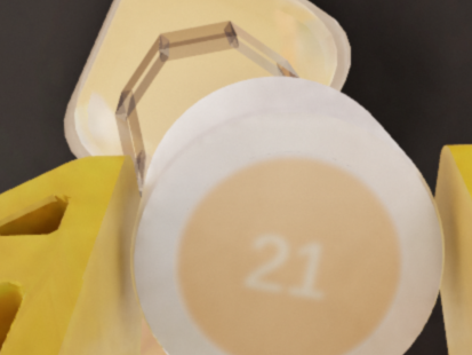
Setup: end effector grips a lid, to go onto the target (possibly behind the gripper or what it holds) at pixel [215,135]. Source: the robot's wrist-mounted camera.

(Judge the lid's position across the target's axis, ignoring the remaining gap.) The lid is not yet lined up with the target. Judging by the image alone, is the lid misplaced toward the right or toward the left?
Toward the right

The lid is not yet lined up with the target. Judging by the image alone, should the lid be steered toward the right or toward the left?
Toward the left

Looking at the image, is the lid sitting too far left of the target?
No

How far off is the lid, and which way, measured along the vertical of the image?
5.9 mm toward the bottom

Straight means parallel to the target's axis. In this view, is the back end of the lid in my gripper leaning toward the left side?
Yes
